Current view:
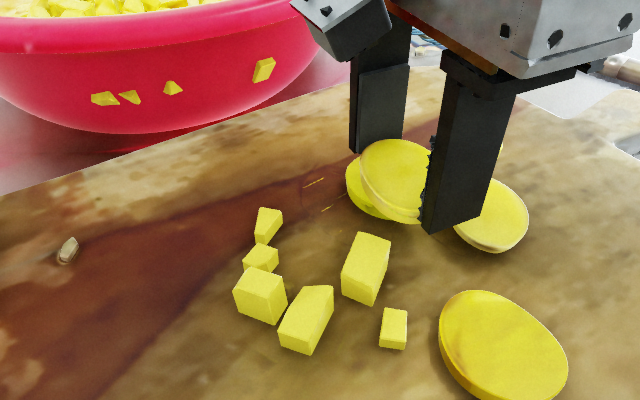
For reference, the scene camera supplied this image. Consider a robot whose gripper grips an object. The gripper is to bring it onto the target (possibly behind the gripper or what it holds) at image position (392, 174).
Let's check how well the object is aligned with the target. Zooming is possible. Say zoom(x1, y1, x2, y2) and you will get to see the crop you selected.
zoom(280, 80, 580, 380)
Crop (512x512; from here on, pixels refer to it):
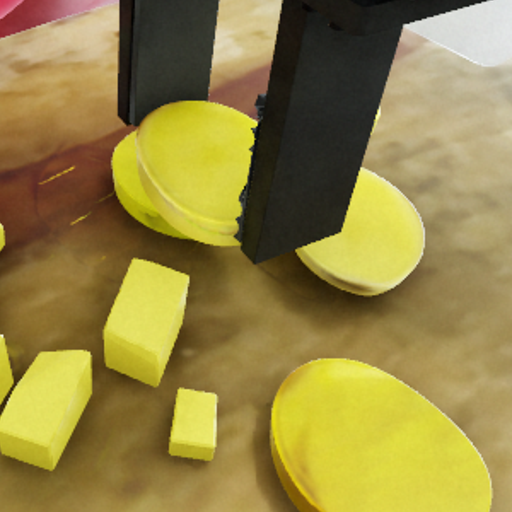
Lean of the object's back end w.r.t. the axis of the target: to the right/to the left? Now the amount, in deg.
0°
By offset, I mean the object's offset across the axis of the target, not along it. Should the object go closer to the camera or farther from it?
Farther
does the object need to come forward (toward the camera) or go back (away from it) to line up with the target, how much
back, 33.9 mm
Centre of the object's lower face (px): (209, 182)
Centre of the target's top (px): (192, 161)
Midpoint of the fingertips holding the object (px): (220, 166)
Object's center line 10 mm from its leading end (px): (213, 156)
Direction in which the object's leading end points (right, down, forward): [0.01, 0.75, 0.66]
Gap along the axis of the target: 20.0 mm
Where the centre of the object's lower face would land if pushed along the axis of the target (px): (203, 231)
